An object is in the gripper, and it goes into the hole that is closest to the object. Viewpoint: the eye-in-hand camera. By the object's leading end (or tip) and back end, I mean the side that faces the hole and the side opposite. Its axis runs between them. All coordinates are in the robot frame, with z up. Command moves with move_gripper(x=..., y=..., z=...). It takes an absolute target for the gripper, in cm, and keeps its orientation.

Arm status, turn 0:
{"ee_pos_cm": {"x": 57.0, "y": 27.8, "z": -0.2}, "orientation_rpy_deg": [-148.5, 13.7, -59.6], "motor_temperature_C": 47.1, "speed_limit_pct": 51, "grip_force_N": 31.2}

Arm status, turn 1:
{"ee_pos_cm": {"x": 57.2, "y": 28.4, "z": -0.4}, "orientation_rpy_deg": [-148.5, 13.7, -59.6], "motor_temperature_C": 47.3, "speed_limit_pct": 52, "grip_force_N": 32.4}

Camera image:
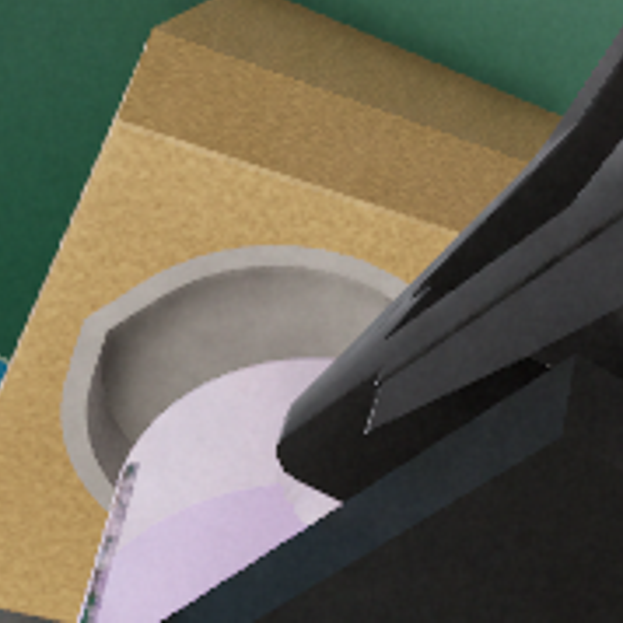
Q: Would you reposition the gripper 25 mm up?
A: move_gripper(x=57.2, y=28.4, z=2.1)
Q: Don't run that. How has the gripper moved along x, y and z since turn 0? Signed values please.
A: {"x": 0.2, "y": 0.6, "z": -0.2}
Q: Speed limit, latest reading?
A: 52%
